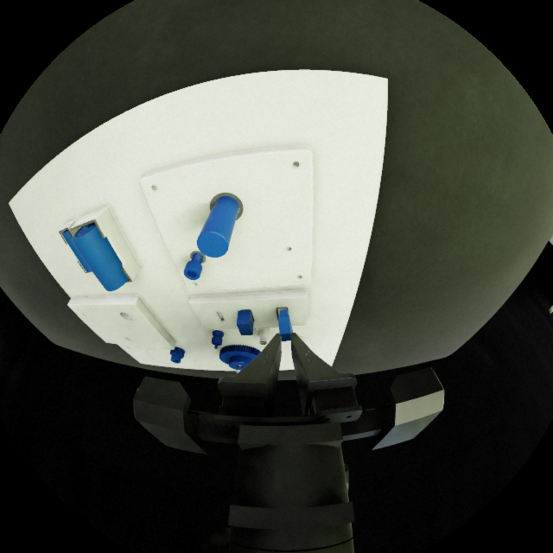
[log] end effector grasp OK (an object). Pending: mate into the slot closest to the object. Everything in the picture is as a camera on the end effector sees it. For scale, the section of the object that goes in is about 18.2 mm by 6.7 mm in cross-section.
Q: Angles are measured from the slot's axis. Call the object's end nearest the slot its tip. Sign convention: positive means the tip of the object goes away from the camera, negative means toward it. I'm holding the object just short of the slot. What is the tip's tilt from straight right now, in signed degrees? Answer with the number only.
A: 12
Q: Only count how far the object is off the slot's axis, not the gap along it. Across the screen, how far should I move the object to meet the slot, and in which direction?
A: 3 mm to the left
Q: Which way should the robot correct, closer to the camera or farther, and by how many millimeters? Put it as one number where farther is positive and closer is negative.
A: +10 mm
